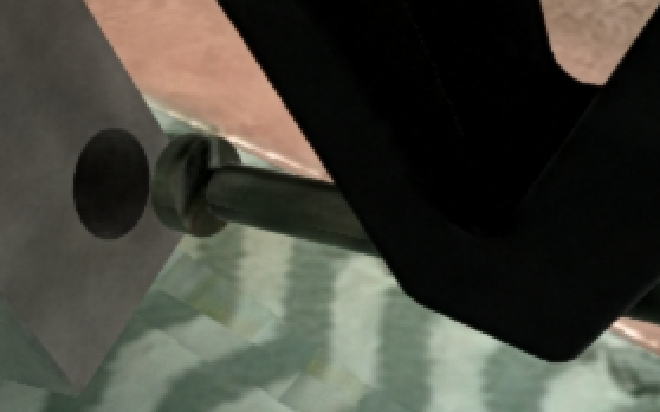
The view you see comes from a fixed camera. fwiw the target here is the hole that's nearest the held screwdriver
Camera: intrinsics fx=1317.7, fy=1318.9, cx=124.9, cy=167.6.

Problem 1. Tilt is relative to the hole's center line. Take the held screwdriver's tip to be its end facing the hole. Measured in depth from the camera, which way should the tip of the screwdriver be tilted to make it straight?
Toward the camera
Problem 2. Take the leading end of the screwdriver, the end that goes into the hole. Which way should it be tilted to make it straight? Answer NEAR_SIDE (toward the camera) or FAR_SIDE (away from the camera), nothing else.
NEAR_SIDE
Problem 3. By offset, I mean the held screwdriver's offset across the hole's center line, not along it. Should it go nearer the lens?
Yes
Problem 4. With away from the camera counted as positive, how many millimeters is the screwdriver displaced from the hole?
2.4 mm
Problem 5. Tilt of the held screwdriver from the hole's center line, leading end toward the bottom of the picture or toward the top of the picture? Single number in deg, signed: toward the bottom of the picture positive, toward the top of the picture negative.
-6
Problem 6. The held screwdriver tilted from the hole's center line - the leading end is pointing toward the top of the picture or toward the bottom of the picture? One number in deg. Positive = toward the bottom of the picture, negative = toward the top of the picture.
-6
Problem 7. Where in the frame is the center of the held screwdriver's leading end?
(180,180)
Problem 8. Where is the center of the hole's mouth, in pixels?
(112,184)
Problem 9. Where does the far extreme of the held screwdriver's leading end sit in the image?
(213,184)
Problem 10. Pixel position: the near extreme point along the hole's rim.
(73,180)
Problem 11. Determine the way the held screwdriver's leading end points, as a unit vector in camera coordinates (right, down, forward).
[-0.70, -0.15, 0.70]
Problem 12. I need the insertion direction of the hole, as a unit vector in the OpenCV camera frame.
[-0.74, -0.06, 0.67]
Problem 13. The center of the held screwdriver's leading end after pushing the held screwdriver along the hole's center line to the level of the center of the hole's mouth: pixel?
(128,176)
